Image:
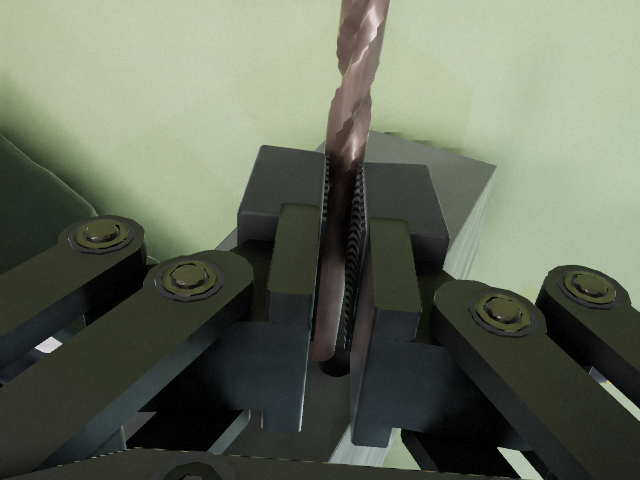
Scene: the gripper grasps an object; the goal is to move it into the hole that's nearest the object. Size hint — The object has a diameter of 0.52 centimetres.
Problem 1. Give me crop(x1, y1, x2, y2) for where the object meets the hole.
crop(200, 200, 440, 440)
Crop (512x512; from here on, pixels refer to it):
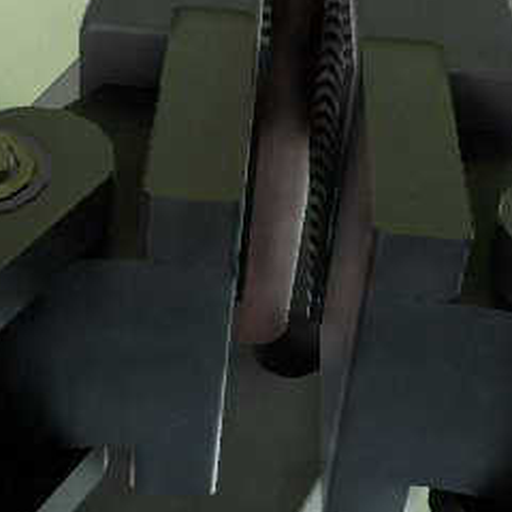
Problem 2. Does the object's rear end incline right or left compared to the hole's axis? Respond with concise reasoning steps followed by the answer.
Leading end at (252, 319)
20 mm back along its center line: (281, 101)
If it were straight, that would be at (250, 126)
The difference has a component of 30.4 px right
At about 15.43 px/mm, that's 30.4 / 15.43 = 2.0 mm
Its rear end leans asin(2.0 / 20) = 6° that way, so its leading end points left
Answer: right
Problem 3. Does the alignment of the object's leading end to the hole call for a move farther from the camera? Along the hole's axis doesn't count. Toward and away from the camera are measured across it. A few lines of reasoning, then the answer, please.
Leading end at (252, 319), hole at (291, 344)
Gap along the axis ≈ 1.8 mm
Pushed straight in, it lands at (252, 333)
Its miss has a component of 10.1 px farther from the camera
Scale that way ≈ 10.91 px/mm
Offset = 10.1 / 10.91 = 0.9 mm
Answer: no
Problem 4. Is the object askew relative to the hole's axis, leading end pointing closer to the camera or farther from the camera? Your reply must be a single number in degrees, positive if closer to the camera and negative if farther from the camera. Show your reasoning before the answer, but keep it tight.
If it were straight, the object would be seen about 37° from end-on
It's seen about 45° from end-on
Its rear end leans 45 - 37 = 8° farther from the camera, so its leading end points closer to the camera
Answer: 8
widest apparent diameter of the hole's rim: 80 px
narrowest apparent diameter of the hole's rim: 65 px
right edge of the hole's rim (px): (331, 344)
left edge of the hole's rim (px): (250, 343)
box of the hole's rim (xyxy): [251, 312, 331, 377]
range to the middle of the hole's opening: 9.6 cm
